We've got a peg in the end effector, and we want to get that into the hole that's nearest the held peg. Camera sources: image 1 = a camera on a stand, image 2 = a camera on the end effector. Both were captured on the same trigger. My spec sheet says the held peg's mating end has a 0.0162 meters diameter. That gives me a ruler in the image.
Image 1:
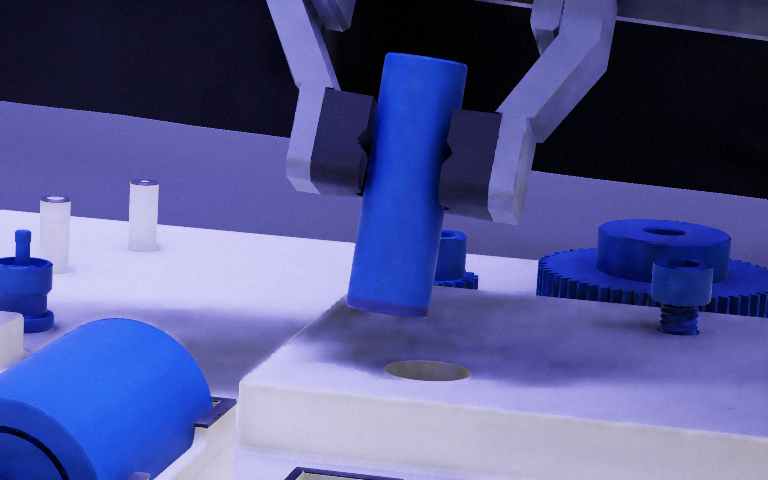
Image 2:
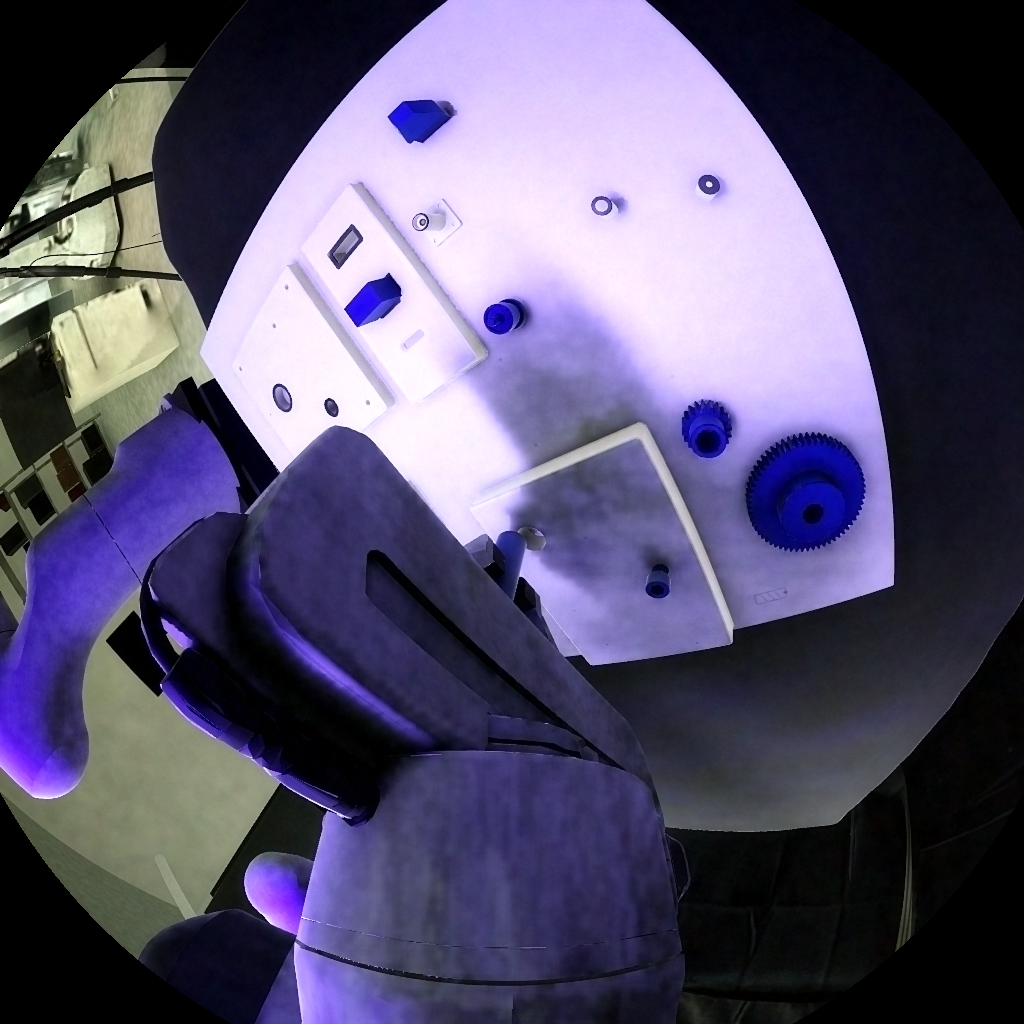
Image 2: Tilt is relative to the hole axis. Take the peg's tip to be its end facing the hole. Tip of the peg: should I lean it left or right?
Right.

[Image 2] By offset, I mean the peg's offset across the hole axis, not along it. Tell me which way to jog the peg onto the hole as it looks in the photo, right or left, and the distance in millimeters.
Right, 8 millimeters

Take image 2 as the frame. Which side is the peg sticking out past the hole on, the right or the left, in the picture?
left

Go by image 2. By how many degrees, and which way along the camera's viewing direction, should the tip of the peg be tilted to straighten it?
6.2° toward the camera

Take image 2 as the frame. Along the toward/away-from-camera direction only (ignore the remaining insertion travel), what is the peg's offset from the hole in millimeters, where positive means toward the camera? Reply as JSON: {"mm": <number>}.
{"mm": 2}

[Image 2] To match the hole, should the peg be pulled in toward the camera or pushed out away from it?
Pushed out
